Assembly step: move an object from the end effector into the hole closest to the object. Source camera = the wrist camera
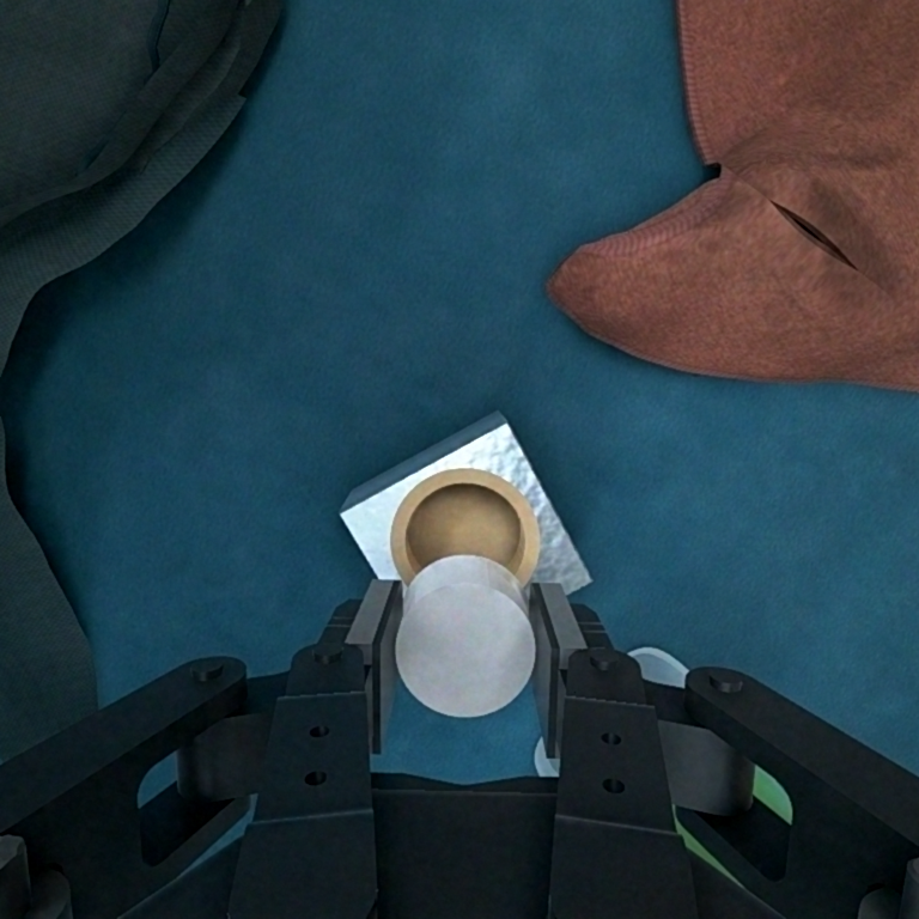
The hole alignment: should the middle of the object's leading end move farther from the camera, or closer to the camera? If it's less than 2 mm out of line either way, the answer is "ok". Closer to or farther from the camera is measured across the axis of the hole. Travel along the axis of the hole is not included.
Closer

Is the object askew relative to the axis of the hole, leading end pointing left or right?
Right

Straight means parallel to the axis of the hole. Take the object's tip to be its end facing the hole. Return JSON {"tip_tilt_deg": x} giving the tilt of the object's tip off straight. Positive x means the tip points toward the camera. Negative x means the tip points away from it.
{"tip_tilt_deg": -4}

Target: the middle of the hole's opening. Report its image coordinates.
(465, 542)

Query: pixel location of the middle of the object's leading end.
(466, 620)

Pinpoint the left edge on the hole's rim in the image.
(404, 549)

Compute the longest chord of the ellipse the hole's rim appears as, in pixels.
120

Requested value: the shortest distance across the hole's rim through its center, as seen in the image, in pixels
117

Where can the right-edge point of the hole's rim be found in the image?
(526, 535)

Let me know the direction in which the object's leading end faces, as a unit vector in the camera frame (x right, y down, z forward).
[0.02, -0.11, 0.99]

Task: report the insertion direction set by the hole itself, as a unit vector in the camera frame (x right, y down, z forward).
[-0.03, -0.17, 0.98]

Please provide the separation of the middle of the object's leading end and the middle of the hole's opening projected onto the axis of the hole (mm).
24

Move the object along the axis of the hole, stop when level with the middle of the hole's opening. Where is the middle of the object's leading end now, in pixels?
(463, 585)
